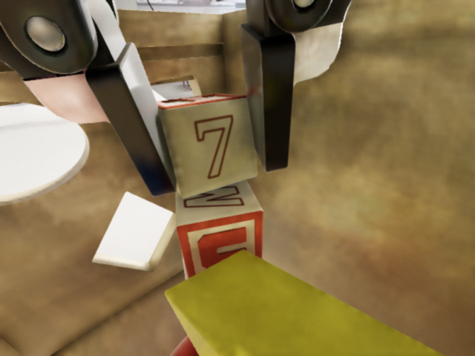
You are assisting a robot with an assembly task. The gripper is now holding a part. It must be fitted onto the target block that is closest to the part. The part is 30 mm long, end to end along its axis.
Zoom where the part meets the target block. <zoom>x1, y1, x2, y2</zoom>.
<zoom>160, 10, 400, 250</zoom>
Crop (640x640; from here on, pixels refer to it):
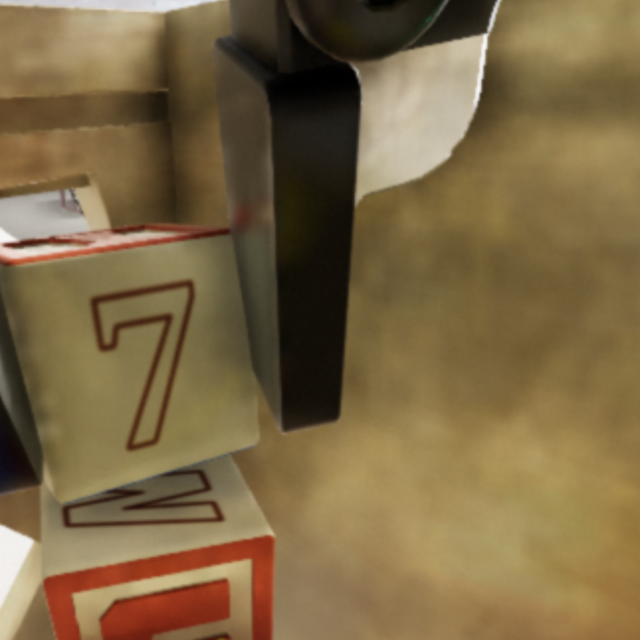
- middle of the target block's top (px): (144, 489)
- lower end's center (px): (129, 440)
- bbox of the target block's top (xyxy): [38, 426, 278, 580]
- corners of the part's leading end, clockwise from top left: (14, 434), (177, 393), (262, 446), (59, 509)
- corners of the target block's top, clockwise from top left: (38, 453), (218, 426), (278, 535), (38, 580)
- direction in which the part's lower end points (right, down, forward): [0.09, 0.90, 0.42]
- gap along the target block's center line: 3.0 mm
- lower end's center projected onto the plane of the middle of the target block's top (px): (131, 456)
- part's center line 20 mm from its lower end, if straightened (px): (114, 315)
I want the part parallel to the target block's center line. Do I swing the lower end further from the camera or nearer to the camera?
further
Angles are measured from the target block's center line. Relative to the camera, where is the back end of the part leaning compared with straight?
Away from the camera
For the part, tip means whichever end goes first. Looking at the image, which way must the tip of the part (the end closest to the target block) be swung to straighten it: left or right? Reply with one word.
left
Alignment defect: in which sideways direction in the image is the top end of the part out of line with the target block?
Left
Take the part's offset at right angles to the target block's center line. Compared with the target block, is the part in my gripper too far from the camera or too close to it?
It's too far from the camera.
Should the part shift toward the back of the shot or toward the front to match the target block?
Toward the front
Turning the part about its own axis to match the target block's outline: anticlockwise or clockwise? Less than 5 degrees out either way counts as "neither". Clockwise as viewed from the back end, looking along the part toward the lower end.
clockwise
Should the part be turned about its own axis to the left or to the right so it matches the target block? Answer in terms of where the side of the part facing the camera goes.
left
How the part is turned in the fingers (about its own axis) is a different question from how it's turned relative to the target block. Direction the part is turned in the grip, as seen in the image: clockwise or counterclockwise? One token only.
counterclockwise
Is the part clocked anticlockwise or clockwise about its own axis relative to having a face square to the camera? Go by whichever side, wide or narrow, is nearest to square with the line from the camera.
anticlockwise
